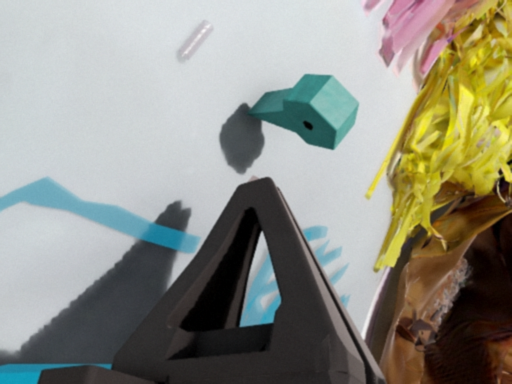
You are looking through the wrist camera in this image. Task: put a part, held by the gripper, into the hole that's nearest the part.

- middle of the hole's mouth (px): [308, 125]
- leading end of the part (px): [256, 178]
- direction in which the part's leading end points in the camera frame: [0.48, -0.82, 0.32]
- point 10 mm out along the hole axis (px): [294, 142]
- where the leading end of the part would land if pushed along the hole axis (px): [304, 121]
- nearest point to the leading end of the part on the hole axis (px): [260, 182]
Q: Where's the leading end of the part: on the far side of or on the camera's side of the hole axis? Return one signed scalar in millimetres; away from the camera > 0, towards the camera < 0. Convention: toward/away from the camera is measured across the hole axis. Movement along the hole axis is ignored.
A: 0
